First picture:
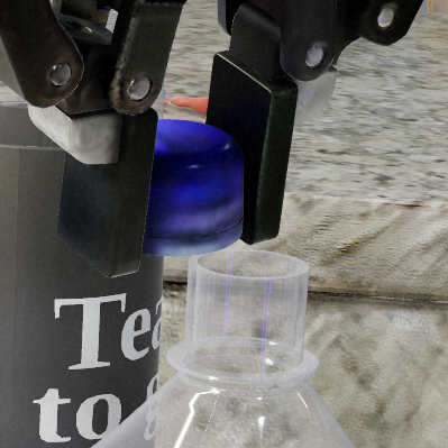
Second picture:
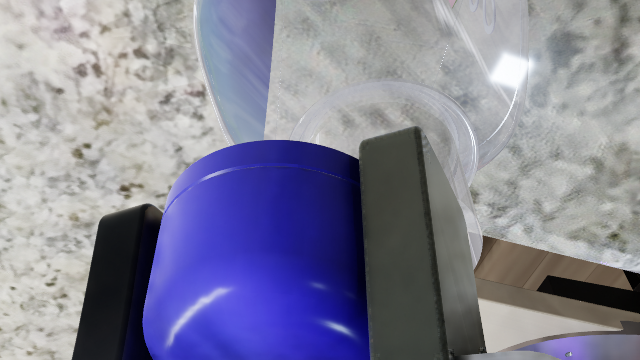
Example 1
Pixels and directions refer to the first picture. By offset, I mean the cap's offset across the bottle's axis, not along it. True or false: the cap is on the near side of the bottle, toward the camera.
False

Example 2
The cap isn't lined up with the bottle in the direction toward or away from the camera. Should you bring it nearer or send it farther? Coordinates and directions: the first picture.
Nearer

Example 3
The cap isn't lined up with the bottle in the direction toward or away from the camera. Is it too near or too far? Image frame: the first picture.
Too far

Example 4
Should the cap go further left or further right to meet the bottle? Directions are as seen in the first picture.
right

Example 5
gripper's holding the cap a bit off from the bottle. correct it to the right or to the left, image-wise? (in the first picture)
to the right

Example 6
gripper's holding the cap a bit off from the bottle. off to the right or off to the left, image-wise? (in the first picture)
to the left

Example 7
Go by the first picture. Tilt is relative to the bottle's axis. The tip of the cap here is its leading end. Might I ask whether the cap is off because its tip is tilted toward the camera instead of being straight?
No

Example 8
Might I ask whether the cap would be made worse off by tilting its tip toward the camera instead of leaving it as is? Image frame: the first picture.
No
